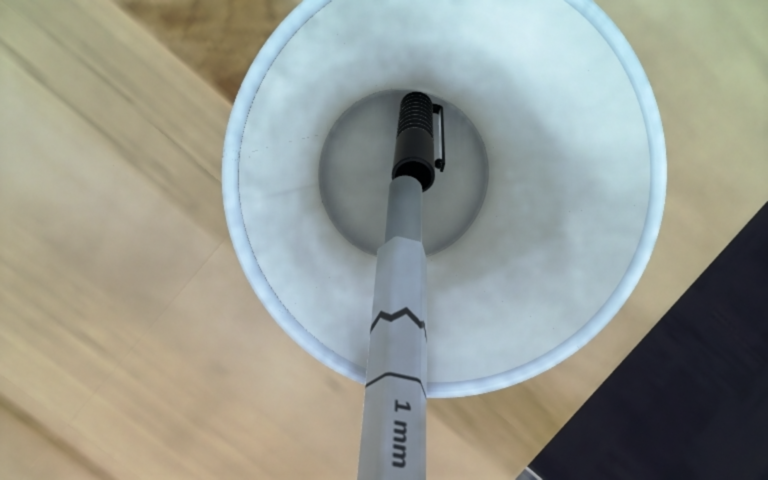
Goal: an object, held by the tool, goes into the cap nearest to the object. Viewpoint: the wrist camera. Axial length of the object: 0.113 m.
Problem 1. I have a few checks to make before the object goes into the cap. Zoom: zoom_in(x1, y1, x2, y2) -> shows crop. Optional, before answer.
zoom_in(320, 100, 480, 260)
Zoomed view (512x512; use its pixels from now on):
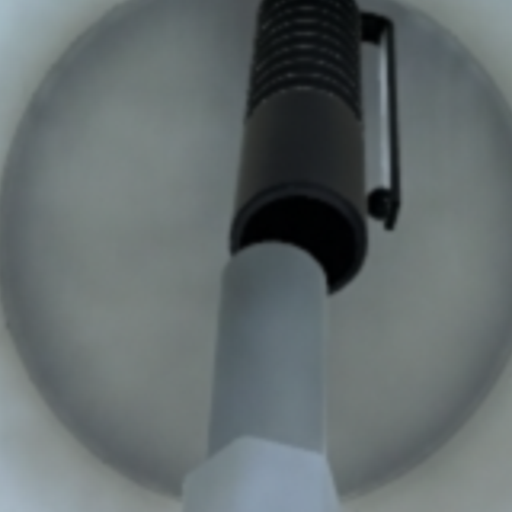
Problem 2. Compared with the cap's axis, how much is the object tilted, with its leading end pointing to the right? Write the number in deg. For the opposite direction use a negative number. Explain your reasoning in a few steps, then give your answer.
Leading end at x=273, y=287
20 mm back along its center line: x=265, y=438
If it were straight, that would be at x=264, y=435
The difference has a component of 2.2 px to the right
At about 13.4 px/mm, that's 2.2 / 13.4 = 0.2 mm
Its rear end leans asin(0.2 / 20) = 1° that way, so its leading end points to the left
So: -1
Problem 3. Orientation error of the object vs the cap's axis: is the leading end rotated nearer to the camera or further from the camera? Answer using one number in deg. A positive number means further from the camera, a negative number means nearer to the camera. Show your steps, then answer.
Leading end at x=273, y=287
20 mm back along its center line: x=265, y=438
If it were straight, that would be at x=264, y=435
The difference has a component of 3.4 px further from the camera
At about 10.57 px/mm, that's 3.4 / 10.57 = 0.3 mm
Its rear end leans asin(0.3 / 20) = 1° that way, so its leading end points nearer to the camera
So: -1
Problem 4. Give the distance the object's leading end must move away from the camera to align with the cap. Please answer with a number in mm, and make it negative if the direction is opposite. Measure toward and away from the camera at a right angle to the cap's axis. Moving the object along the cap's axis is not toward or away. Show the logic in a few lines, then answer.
Leading end at x=273, y=287, cap at x=298, y=246
Gap along the axis ≈ 11.8 mm
Pushed straight in, it lands at x=277, y=213
Its miss has a component of 31.8 px nearer to the camera
Scale that way ≈ 9.7 px/mm
Offset = 31.8 / 9.7 = 3.3 mm
So: 3.3
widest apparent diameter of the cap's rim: 116 px
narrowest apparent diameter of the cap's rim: 98 px
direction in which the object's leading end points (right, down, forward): [0.05, -0.63, 0.77]
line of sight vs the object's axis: 34°
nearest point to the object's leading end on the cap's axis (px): x=294, y=321
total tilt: 1°
